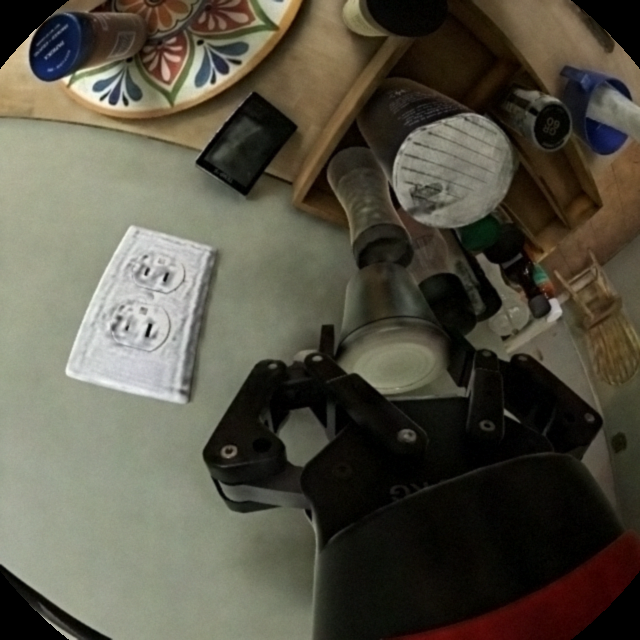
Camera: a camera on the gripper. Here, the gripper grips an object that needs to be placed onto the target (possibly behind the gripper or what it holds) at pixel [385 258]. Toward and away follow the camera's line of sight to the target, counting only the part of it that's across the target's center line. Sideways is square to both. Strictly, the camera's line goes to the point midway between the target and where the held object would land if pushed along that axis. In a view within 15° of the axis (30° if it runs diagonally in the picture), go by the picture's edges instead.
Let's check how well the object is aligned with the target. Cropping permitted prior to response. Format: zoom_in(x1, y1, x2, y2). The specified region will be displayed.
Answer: zoom_in(240, 210, 440, 410)
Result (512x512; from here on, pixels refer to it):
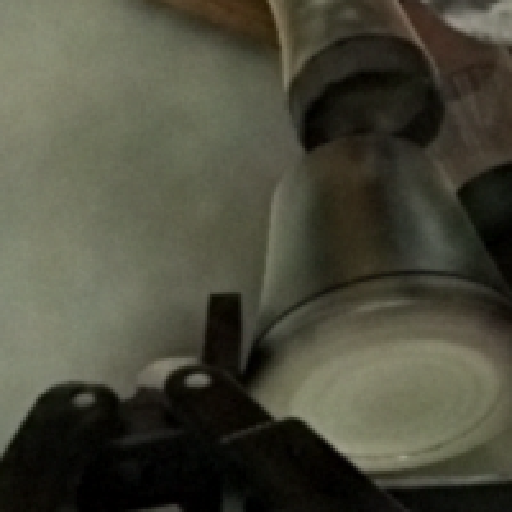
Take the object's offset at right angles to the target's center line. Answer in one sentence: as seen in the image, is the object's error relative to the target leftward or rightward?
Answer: Its error is leftward.
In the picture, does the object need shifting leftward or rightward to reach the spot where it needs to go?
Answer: It needs shifting rightward.
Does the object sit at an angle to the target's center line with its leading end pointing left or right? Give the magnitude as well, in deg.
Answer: Right, 1.5°
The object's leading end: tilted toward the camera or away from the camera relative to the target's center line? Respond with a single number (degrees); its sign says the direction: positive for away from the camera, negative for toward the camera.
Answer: 9.6
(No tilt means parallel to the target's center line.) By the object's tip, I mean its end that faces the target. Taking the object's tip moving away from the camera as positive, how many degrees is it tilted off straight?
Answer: 9.6°
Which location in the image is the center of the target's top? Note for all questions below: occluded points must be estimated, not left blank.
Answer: (372, 124)
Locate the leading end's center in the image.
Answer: (362, 207)
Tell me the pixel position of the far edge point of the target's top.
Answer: (384, 172)
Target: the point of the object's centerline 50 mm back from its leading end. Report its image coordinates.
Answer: (390, 362)
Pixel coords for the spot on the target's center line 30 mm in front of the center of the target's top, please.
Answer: (395, 203)
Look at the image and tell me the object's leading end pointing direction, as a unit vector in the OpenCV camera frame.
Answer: [0.03, -0.74, 0.68]
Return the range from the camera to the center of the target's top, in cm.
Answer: 20.9 cm
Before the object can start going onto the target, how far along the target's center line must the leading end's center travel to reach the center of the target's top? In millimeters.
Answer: 29 mm
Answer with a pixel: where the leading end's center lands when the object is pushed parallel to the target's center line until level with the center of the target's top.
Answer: (343, 131)
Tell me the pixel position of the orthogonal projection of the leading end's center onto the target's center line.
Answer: (394, 200)
